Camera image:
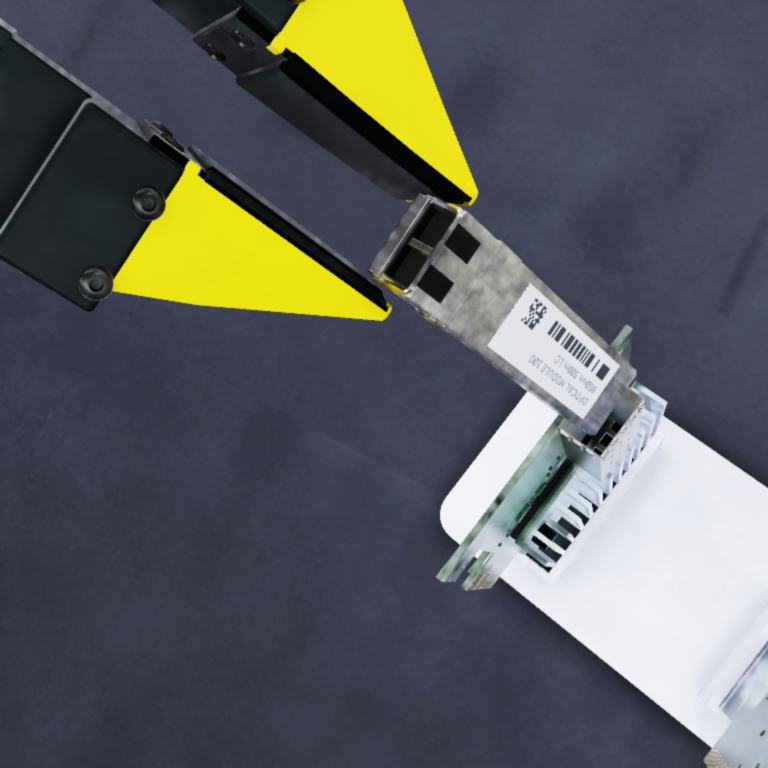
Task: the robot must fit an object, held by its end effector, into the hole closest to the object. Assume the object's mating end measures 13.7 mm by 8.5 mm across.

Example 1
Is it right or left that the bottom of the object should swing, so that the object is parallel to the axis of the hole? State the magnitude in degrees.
23° left
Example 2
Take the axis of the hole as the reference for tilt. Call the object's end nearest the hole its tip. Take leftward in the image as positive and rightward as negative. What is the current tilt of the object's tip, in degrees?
-23°
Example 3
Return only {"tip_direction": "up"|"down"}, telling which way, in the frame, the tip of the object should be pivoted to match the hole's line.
{"tip_direction": "up"}
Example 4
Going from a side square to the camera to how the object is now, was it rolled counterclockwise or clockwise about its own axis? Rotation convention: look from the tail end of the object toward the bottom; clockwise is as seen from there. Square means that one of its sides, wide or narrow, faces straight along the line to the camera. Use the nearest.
Counterclockwise
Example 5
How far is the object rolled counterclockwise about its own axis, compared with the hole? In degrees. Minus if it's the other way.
1
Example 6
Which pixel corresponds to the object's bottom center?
x=599, y=395
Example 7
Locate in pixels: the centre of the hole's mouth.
x=600, y=413
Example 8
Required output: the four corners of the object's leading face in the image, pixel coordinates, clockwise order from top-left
x=603, y=353, x=639, y=373, x=594, y=438, x=559, y=416
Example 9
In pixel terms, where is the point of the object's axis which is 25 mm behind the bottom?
x=531, y=338
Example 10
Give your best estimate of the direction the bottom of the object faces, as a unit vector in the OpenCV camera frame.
[0.59, 0.36, 0.72]
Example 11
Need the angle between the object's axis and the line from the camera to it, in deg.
33
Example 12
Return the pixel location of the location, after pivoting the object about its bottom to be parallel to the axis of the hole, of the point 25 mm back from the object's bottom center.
x=598, y=363
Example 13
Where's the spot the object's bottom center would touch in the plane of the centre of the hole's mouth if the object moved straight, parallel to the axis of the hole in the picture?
x=599, y=412
